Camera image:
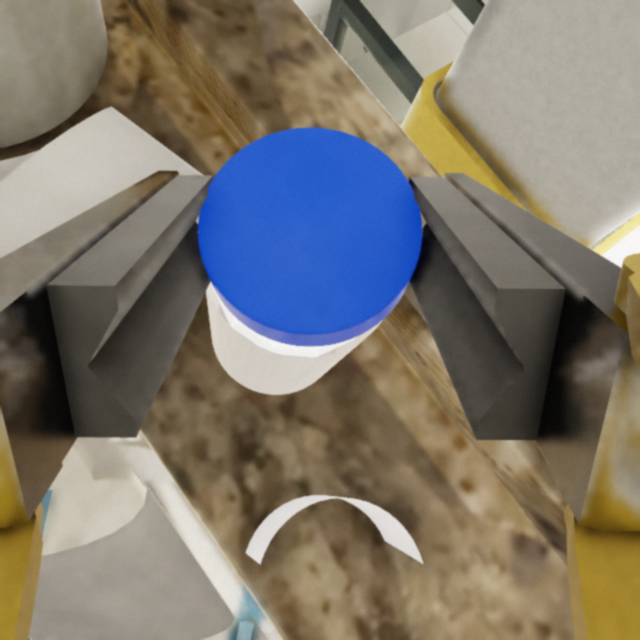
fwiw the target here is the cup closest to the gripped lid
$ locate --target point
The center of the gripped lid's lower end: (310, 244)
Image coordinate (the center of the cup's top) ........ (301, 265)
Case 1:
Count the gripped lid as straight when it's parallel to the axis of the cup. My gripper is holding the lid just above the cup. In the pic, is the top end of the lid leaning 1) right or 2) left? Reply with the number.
2

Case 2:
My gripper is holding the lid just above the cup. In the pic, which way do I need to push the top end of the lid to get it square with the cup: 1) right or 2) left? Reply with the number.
1

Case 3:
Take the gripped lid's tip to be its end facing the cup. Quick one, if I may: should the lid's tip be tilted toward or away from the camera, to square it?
Toward

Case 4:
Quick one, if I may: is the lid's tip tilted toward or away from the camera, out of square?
Away

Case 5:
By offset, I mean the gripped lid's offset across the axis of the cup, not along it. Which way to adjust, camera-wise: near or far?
Near.

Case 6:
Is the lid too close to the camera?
No.

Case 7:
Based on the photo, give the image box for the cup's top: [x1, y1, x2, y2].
[213, 188, 384, 349]

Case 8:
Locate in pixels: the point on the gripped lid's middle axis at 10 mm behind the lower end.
(310, 225)

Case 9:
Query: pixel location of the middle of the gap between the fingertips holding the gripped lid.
(311, 220)

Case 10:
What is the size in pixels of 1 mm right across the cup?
4.4

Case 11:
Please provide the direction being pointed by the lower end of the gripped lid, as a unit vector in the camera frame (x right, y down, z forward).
[-0.01, 0.27, 0.96]

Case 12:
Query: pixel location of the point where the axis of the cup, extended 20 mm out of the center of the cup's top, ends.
(317, 225)

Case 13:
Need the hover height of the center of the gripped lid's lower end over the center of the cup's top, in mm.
5.8

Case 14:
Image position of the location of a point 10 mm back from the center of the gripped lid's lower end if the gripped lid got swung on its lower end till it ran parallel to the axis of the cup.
(318, 223)
